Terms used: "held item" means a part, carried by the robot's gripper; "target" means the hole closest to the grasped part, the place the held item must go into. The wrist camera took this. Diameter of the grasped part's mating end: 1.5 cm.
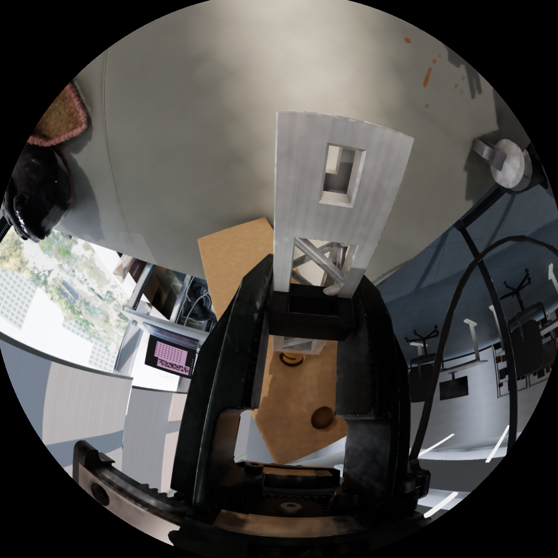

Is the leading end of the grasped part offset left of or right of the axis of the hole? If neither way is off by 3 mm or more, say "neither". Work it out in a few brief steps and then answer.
Leading end at [292, 352], hole at [292, 353]
Gap along the axis ≈ 11.9 mm
Pushed straight in, it lands at [291, 356]
Its miss has a component of 1.3 px left
Scale that way ≈ 1.46 px/mm
Offset = 1.3 / 1.46 = 0.9 mm
Answer: neither
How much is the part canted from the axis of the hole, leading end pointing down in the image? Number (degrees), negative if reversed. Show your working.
Leading end at [292, 352]
50 mm back along its center line: [302, 312]
If it were straight, that would be at [299, 326]
The difference has a component of 14.8 px up in the image
At about 2.3 px/mm, that's 14.8 / 2.3 = 6.4 mm
Its tail end leans asin(6.4 / 50) = 7° that way, so its leading end points down in the image
Answer: 7
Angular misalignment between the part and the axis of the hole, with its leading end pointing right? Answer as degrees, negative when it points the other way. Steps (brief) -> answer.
Leading end at [292, 352]
50 mm back along its center line: [302, 312]
If it were straight, that would be at [299, 326]
The difference has a component of 4.4 px right
At about 2.47 px/mm, that's 4.4 / 2.47 = 1.8 mm
Its tail end leans asin(1.8 / 50) = 2° that way, so its leading end points left
Answer: -2
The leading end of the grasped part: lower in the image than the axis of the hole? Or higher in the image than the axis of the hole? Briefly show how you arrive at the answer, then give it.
Leading end at [292, 352], hole at [292, 353]
Gap along the axis ≈ 11.9 mm
Pushed straight in, it lands at [291, 356]
Its miss has a component of 2.5 px down in the image
Scale that way ≈ 1.4 px/mm
Offset = 2.5 / 1.4 = 1.8 mm
Answer: lower
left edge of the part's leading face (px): [280, 352]
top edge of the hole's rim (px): [292, 341]
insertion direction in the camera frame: [0.01, 0.55, 0.84]
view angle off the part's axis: 20°
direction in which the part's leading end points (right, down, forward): [-0.03, 0.65, 0.76]
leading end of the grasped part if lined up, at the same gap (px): [293, 349]
